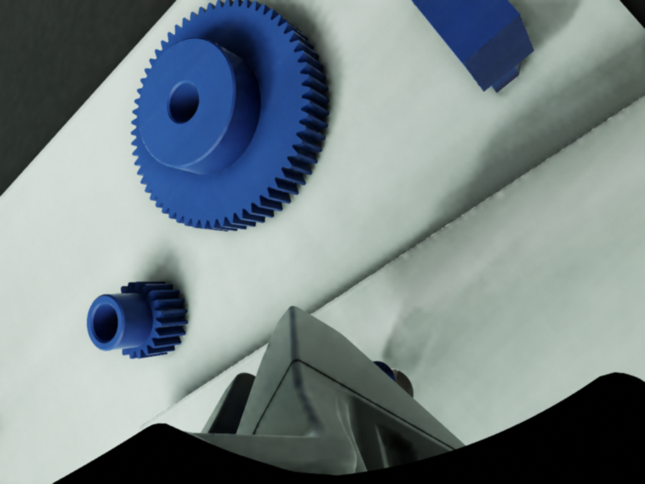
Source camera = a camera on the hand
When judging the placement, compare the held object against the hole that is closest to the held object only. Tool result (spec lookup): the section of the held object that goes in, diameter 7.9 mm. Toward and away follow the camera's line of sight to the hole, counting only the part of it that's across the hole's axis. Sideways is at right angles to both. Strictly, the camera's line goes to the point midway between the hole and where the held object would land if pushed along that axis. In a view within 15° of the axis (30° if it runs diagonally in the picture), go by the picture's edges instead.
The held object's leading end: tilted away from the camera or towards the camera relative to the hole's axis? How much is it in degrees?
towards, 3°
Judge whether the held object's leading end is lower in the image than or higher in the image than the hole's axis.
higher
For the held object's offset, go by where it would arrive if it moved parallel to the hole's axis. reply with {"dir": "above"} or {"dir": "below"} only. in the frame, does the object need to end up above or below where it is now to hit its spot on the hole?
{"dir": "below"}
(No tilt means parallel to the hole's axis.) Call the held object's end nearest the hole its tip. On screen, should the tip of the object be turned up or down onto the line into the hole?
up
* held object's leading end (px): (378, 381)
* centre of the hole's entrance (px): (391, 391)
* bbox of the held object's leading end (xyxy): [361, 361, 395, 401]
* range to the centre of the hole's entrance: 11.5 cm
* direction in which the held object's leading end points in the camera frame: [0.58, 0.16, 0.80]
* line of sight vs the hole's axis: 25°
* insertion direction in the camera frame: [0.49, 0.06, 0.87]
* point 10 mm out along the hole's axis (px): (371, 400)
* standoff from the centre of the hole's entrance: 5.1 mm
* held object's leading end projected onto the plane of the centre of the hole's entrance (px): (388, 377)
